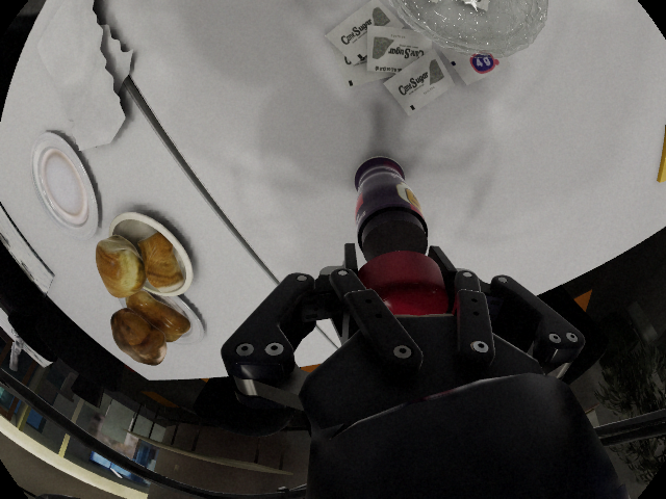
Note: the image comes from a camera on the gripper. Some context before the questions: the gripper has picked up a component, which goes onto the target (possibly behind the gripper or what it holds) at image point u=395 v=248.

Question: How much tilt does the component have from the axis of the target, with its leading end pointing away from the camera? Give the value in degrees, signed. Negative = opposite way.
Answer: -3
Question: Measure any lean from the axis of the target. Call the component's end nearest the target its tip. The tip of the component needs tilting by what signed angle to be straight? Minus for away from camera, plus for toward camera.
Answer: -3°
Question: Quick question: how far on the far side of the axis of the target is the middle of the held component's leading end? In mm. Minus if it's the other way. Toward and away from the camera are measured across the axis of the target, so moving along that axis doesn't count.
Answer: +3
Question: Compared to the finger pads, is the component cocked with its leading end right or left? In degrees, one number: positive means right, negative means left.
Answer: 0
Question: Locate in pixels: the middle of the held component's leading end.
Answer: [397, 284]
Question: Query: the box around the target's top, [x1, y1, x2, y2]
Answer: [362, 220, 427, 272]
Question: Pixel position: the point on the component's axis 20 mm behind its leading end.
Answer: [402, 313]
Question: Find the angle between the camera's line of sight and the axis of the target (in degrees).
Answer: 39 degrees
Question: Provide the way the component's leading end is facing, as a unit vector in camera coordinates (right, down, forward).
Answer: [0.04, -0.65, 0.76]
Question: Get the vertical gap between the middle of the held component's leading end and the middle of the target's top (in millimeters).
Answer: 28 mm
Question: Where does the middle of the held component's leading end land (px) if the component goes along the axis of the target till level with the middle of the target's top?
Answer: [392, 253]
